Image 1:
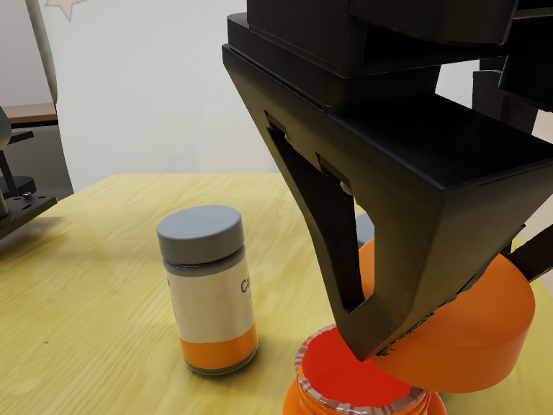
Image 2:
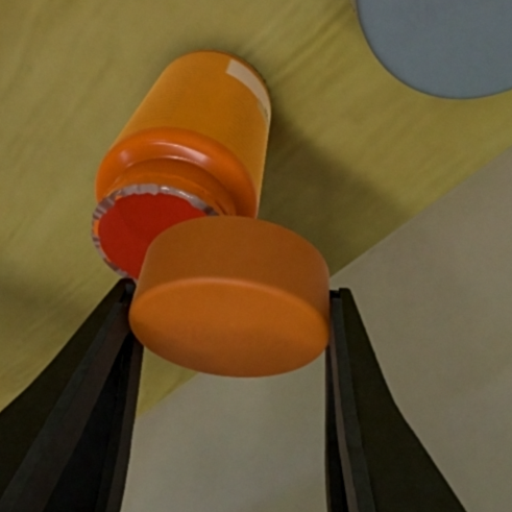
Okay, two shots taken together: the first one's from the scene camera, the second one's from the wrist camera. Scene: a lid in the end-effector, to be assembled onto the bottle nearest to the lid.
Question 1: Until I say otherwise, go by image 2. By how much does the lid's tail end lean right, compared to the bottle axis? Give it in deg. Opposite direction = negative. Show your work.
Leading end at (237, 276)
10 mm back along its center line: (233, 307)
If it were straight, that would be at (233, 303)
The difference has a component of 1.6 px right
At about 3.85 px/mm, that's 1.6 / 3.85 = 0.4 mm
Its tail end leans asin(0.4 / 10) = 2° that way, so its leading end points left
So: +2

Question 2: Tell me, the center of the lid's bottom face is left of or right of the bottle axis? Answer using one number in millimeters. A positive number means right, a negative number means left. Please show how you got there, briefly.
Leading end at (237, 276), bottle at (161, 244)
Gap along the axis ≈ 7.6 mm
Pushed straight on, it lands at (240, 257)
Its miss has a component of 80.0 px right
Scale that way ≈ 3.52 px/mm
Offset = 80.0 / 3.52 = 22.7 mm
So: +22.7

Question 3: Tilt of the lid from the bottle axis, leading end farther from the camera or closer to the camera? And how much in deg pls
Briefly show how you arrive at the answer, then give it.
Leading end at (237, 276)
10 mm back along its center line: (233, 307)
If it were straight, that would be at (233, 303)
The difference has a component of 4.7 px farther from the camera
At about 2.63 px/mm, that's 4.7 / 2.63 = 1.8 mm
Its tail end leans asin(1.8 / 10) = 10° that way, so its leading end points closer to the camera
So: closer, 10°

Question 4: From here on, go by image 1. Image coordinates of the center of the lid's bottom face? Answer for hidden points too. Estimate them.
(427, 321)

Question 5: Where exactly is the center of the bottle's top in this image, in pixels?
(360, 360)

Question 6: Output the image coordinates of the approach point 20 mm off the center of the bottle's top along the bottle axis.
(358, 304)

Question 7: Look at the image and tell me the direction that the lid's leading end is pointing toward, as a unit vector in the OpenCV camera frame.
[0.02, 0.86, 0.52]

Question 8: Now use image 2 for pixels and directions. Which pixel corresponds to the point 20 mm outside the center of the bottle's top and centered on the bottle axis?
(141, 296)

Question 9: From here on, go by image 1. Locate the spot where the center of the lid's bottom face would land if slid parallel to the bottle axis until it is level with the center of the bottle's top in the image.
(427, 341)

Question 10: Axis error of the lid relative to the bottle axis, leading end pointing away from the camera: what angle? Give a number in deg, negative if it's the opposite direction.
+9

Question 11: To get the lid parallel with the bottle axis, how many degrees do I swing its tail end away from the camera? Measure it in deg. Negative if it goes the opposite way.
+9
